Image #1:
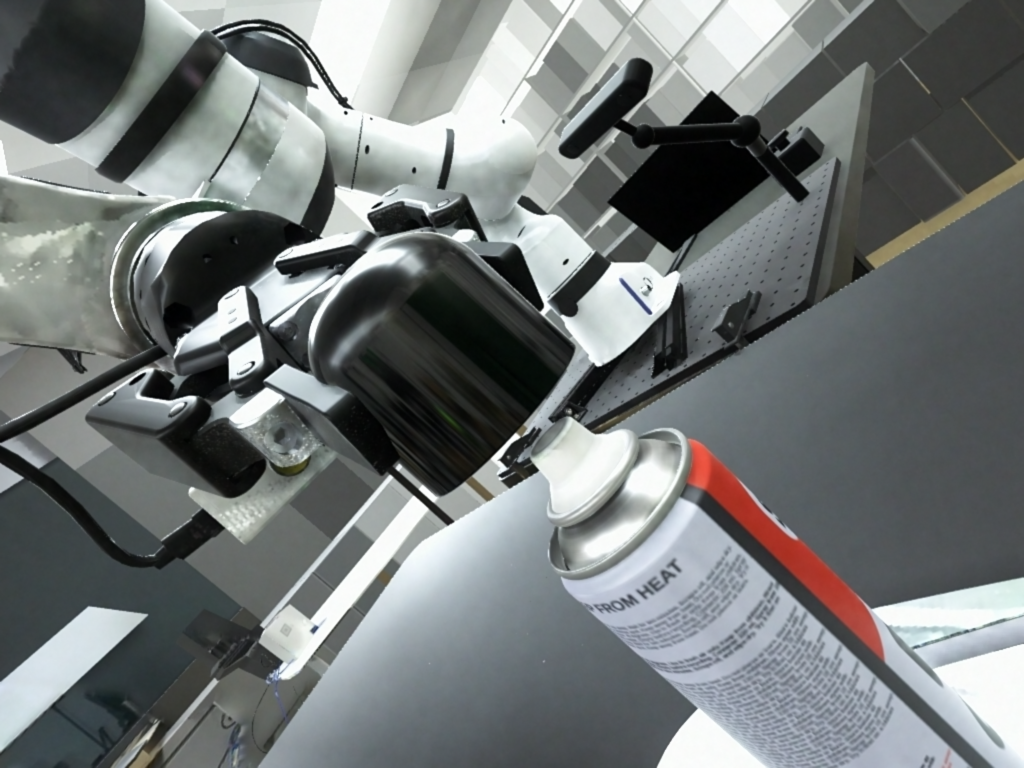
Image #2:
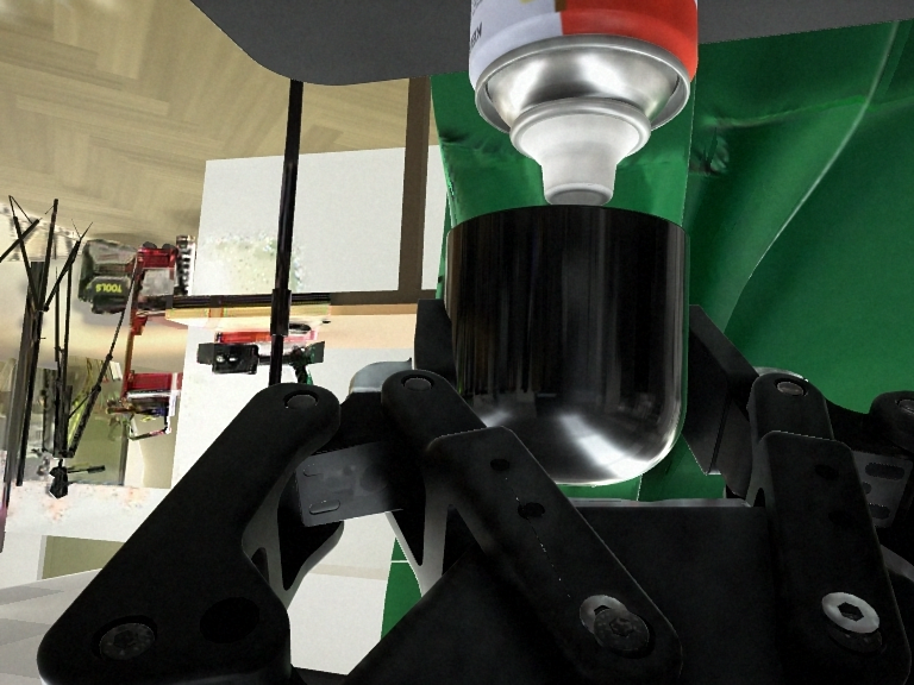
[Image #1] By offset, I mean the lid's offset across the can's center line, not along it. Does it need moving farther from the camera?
No.

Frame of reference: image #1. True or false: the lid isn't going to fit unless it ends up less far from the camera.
True

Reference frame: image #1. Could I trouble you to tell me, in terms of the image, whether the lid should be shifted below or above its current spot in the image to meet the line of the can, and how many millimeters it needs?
Above, 4.4 mm

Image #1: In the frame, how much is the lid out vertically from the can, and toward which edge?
4.4 mm, toward the bottom edge
